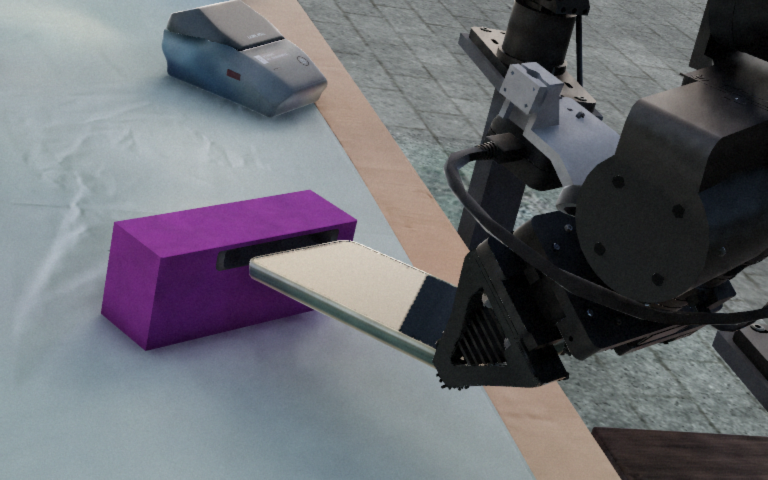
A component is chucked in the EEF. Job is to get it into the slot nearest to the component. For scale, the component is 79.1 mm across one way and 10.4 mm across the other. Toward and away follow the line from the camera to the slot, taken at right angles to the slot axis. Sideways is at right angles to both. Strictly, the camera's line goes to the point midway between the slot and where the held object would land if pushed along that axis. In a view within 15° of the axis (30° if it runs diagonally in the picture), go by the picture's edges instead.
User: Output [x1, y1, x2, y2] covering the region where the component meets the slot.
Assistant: [100, 80, 460, 440]
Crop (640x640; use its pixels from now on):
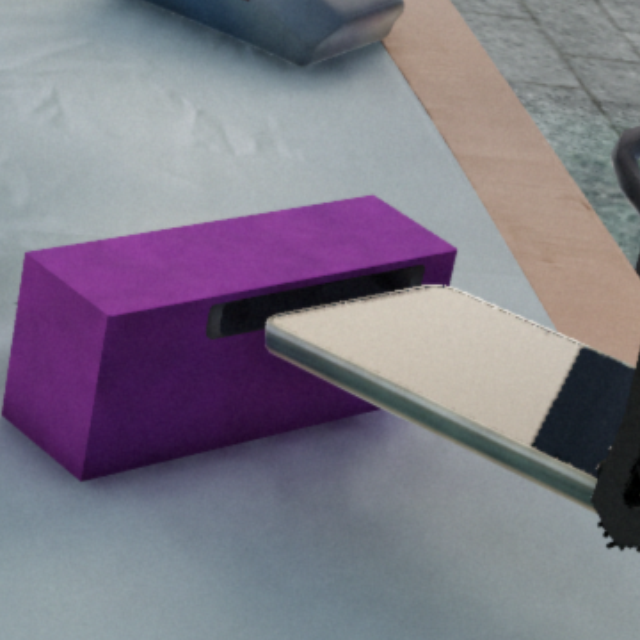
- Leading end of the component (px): [349, 312]
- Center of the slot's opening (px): [318, 301]
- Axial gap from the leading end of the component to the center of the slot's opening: 10.1 mm
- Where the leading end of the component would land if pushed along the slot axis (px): [329, 298]

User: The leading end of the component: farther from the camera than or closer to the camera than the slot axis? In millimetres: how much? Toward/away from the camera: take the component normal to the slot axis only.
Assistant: Farther, 3.8 mm

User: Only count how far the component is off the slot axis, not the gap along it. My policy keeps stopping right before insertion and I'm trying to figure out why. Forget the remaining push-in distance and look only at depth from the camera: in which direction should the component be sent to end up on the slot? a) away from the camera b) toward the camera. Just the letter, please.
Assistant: b

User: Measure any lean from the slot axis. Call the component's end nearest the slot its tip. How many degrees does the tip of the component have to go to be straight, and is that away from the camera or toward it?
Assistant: 5°, toward the camera

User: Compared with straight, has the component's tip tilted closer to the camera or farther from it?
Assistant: Farther from the camera.

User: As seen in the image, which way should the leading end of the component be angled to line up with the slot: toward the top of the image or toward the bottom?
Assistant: top
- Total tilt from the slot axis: 9°
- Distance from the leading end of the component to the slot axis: 4.6 mm
